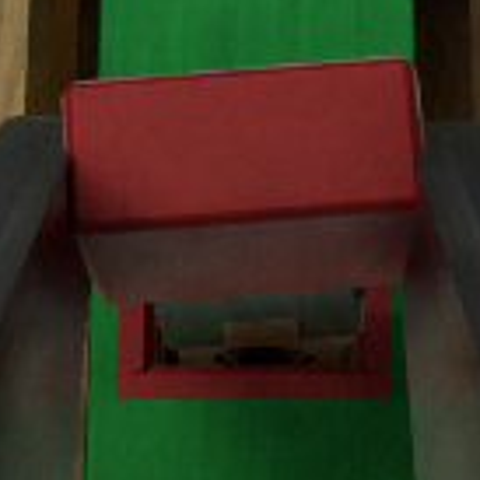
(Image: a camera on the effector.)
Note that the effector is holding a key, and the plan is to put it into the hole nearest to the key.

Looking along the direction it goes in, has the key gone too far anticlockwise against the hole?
Yes

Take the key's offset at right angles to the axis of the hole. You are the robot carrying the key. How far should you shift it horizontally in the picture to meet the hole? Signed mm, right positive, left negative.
-0.9 mm

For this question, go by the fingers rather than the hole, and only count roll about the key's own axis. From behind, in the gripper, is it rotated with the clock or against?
against

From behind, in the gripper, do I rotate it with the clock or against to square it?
with

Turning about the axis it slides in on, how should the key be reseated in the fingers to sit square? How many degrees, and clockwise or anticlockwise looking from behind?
5 degrees clockwise

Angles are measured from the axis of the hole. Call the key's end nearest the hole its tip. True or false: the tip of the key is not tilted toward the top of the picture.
False

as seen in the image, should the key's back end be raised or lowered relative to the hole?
it should be raised.

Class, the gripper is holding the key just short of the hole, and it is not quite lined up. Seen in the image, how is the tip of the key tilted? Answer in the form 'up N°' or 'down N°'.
up 2°
